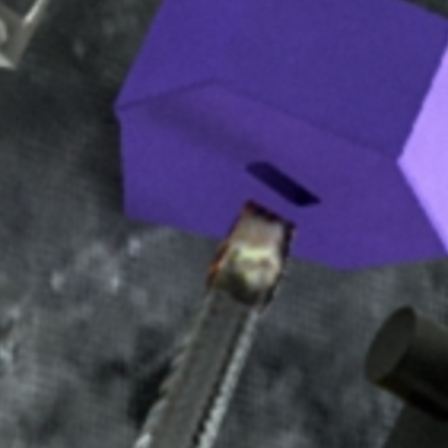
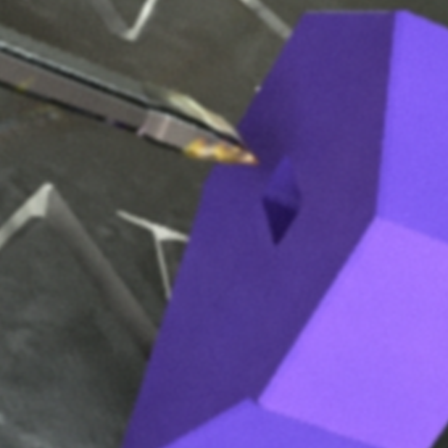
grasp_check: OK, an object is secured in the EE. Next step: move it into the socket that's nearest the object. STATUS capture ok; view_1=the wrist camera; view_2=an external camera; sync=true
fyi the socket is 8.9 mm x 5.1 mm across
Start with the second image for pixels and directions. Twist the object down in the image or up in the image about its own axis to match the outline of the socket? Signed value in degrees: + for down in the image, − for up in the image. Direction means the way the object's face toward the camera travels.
10
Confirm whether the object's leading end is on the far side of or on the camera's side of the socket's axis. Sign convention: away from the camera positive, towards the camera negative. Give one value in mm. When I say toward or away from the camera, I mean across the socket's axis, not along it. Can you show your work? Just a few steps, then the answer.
The second image: leading end at (249, 149), socket at (281, 199)
The first image: leading end at (272, 212), socket at (281, 184)
Let g be the gap along the axis, d the offset away from the second image's camera, and s the offset downward in the second image
s ≈ -3.1 mm
In the second image it looks 4.2 mm out along the axis: 0.93 g + 0.38 d = 4.2
In the first image it looks 0.3 mm across the axis (right is positive): -1.0 d - 0.06 s = 0.3
Solving: g = 4.6 mm, d = -0.1 mm
So: -0.1
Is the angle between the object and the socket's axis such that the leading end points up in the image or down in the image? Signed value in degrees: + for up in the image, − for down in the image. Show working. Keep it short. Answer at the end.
Leading end at (249, 149)
20 mm back along its center line: (44, 72)
If it were straight, that would be at (44, 69)
The difference has a component of 2.6 px down in the image
At about 11.91 px/mm, that's 2.6 / 11.91 = 0.2 mm
Its rear end leans asin(0.2 / 20) = 1° that way, so its leading end points up in the image
So: 1
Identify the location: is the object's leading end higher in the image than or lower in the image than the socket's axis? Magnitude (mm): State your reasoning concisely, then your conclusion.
Leading end at (249, 149), socket at (281, 199)
Gap along the axis ≈ 4.6 mm
Pushed straight in, it lands at (294, 167)
Its miss has a component of 34.6 px up in the image
Scale that way ≈ 11.35 px/mm
Offset = 34.6 / 11.35 = 3.0 mm
So: higher, 3.0 mm
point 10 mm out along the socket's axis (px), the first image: (247, 263)
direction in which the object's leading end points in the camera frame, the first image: [0.39, -0.90, 0.21]
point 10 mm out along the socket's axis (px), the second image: (182, 161)
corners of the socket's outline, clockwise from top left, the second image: (287, 150), (303, 203), (275, 249), (260, 195)
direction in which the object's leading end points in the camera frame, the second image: [0.88, 0.27, 0.38]
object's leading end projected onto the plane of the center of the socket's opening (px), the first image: (288, 175)
